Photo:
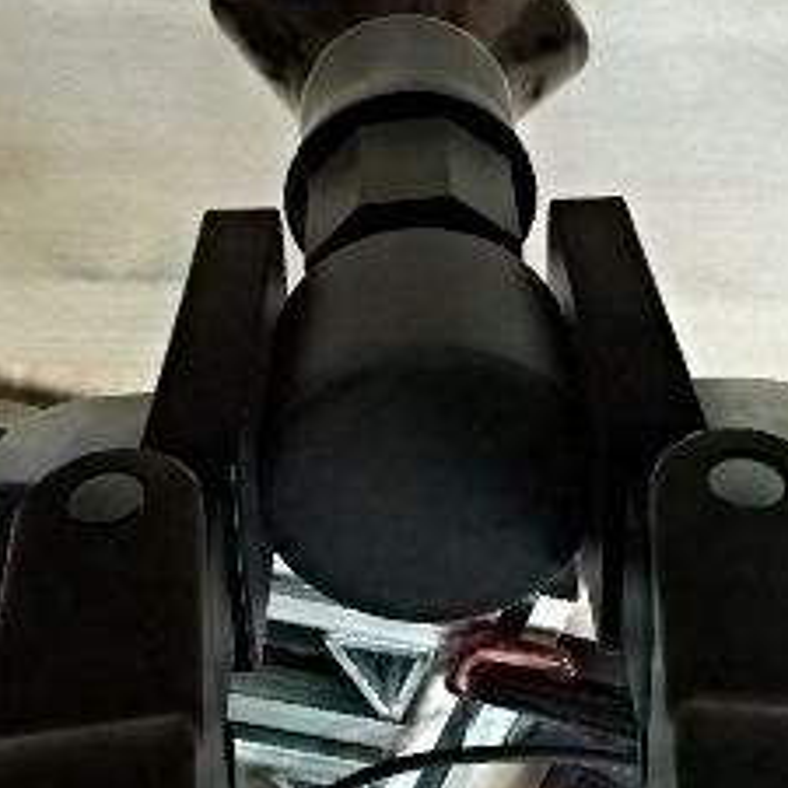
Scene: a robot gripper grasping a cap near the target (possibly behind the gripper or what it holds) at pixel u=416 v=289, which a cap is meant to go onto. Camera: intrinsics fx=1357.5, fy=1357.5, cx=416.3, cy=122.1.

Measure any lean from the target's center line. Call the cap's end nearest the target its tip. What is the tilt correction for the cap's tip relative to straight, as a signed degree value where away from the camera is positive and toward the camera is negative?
-5°

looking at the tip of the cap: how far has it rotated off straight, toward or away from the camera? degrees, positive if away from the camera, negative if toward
+5°
